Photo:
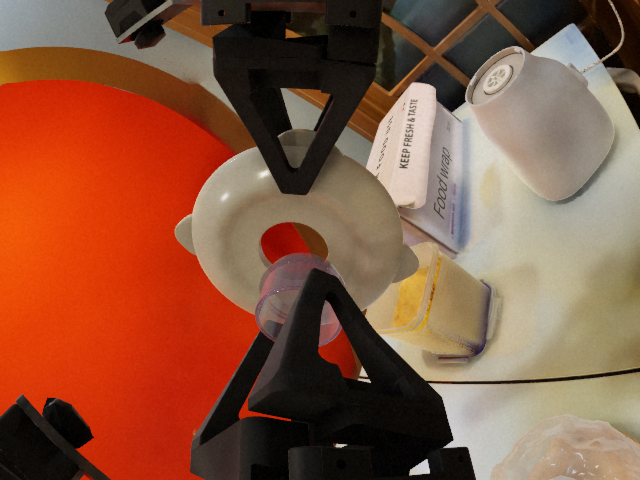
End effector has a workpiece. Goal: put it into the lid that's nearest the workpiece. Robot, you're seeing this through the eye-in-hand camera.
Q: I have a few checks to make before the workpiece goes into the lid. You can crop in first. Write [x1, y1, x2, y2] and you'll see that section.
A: [160, 100, 470, 410]
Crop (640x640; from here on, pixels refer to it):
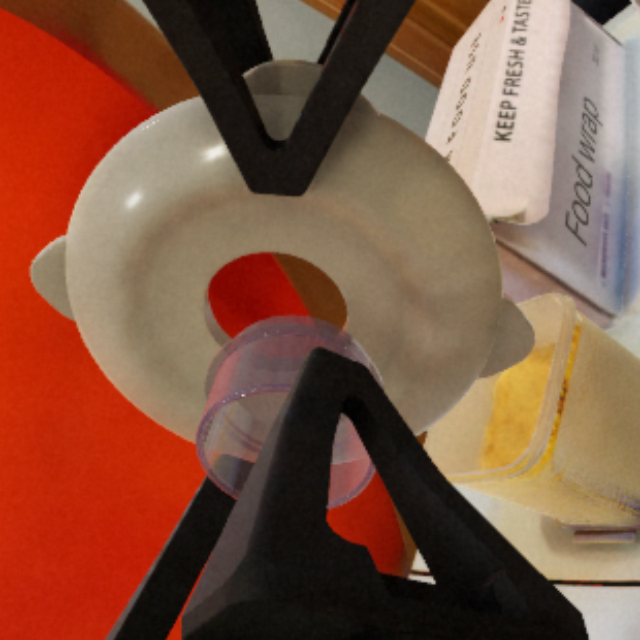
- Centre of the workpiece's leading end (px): [297, 377]
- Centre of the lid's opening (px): [271, 327]
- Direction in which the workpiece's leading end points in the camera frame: [0.06, -0.53, 0.85]
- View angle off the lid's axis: 37°
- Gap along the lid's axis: 25 mm
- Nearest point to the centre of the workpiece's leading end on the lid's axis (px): [258, 381]
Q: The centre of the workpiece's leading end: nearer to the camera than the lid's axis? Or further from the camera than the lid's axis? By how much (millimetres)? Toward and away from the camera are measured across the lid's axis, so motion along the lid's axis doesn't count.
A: 4 mm nearer
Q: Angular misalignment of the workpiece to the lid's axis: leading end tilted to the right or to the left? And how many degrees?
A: 1° left
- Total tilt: 1°
